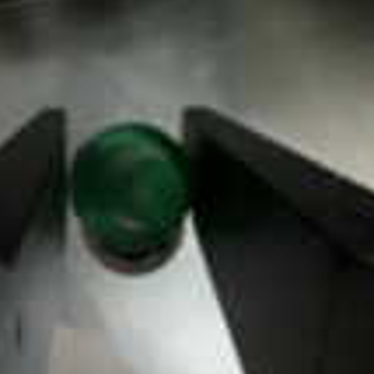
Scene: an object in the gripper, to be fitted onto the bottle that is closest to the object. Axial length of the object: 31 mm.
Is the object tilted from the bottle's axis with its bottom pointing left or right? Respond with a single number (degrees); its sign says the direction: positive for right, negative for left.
-7

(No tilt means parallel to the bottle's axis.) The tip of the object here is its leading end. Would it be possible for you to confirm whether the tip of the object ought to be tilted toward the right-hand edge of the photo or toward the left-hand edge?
It ought to be tilted toward the right-hand edge.

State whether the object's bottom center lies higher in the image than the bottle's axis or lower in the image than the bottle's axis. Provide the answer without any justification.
Higher

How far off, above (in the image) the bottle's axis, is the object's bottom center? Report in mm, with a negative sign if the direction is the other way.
5.9

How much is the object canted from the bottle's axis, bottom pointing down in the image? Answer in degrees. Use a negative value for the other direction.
-7

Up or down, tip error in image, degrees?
Up 7°

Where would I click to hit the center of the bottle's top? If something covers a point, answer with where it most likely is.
[132, 216]

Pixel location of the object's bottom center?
[122, 181]

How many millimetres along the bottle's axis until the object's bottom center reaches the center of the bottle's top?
Unclear when looking along the axis: probably 0 to 9 mm. A side view would settle it.

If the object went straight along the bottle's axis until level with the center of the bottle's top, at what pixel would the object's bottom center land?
[124, 183]

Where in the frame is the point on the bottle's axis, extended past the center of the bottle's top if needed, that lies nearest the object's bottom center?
[131, 215]
